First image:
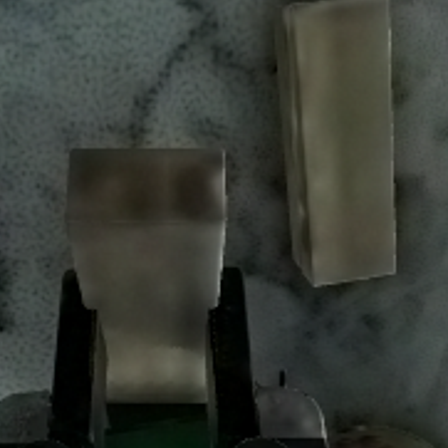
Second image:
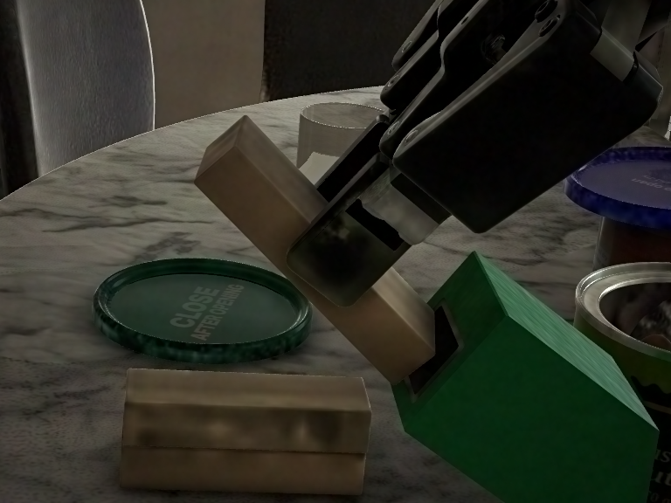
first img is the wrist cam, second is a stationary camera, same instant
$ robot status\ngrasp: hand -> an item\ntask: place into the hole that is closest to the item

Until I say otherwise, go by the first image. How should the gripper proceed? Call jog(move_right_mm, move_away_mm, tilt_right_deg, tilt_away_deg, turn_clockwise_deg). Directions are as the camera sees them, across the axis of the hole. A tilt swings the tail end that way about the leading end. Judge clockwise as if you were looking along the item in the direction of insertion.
jog(-2.4, -2.6, -3, 9, -8)
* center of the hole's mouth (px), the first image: (150, 390)
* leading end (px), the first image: (157, 376)
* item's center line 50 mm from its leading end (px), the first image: (151, 269)
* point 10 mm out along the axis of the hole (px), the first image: (146, 369)
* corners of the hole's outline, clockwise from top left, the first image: (92, 370), (200, 353), (211, 412), (98, 430)
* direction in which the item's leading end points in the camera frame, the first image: [0.02, 0.38, 0.93]
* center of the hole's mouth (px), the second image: (428, 348)
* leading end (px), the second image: (415, 348)
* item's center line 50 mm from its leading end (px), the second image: (288, 217)
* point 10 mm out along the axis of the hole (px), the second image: (400, 327)
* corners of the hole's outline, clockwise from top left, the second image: (441, 304), (459, 346), (414, 395), (400, 350)
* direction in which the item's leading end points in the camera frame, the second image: [0.67, 0.69, 0.28]
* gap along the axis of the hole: 1.9 mm
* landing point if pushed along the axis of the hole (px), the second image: (420, 352)
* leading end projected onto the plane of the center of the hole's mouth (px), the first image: (158, 380)
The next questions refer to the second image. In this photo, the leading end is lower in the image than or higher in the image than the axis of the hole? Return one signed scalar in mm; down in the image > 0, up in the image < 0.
2.1
